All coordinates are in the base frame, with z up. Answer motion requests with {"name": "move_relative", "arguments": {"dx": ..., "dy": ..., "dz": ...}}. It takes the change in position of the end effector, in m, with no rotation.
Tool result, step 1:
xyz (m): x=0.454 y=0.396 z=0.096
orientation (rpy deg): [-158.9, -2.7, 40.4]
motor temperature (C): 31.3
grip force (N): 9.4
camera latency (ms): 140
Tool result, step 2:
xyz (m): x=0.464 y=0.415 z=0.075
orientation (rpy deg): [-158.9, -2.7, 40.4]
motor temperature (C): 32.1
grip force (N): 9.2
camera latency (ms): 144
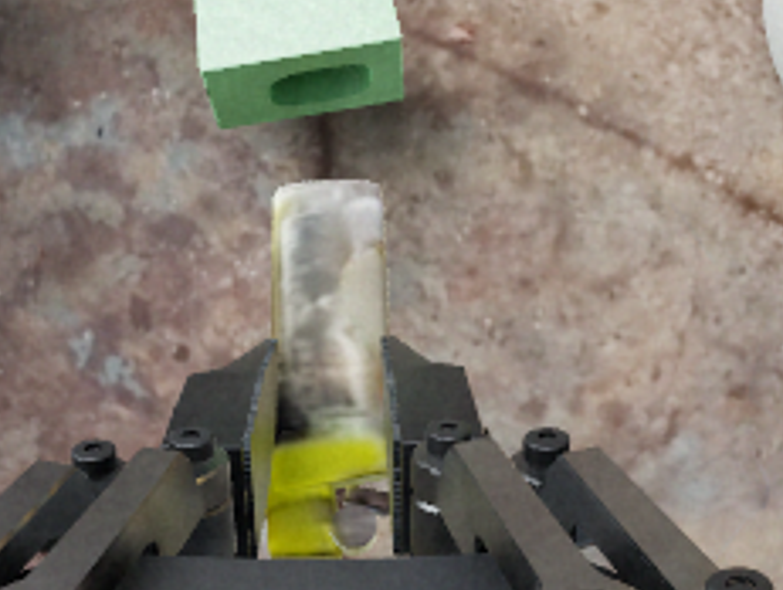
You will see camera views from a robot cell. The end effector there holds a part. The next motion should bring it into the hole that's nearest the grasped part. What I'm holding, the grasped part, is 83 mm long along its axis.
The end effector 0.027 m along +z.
{"name": "move_relative", "arguments": {"dx": 0.000, "dy": 0.000, "dz": 0.027}}
